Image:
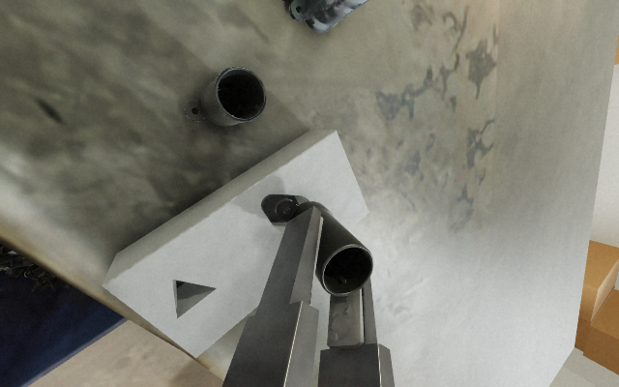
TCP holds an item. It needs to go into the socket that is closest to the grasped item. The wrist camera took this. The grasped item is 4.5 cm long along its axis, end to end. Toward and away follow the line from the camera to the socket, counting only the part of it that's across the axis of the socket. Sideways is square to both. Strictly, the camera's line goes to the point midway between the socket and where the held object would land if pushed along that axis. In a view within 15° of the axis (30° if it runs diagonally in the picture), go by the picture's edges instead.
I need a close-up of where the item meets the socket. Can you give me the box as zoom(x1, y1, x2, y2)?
zoom(220, 120, 410, 310)
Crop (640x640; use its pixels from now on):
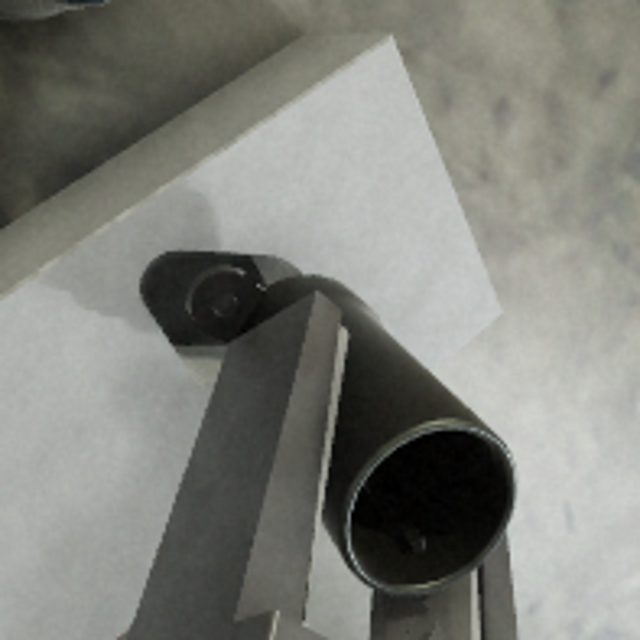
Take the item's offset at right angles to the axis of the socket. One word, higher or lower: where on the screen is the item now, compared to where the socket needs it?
higher
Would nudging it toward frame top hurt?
Yes
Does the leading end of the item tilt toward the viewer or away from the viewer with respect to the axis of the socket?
away
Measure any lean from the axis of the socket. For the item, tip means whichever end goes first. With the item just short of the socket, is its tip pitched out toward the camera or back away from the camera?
Back away from the camera
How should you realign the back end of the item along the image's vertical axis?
Tilt it up
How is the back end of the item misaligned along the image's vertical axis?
Tilted down
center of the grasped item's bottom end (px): (301, 347)
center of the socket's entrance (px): (250, 326)
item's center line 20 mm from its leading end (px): (347, 405)
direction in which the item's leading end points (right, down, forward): [-0.31, -0.28, 0.91]
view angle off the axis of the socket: 32°
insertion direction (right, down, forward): [-0.48, -0.23, 0.85]
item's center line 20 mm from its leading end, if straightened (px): (371, 396)
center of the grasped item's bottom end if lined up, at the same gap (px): (295, 359)
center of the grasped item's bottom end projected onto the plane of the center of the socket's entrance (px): (256, 315)
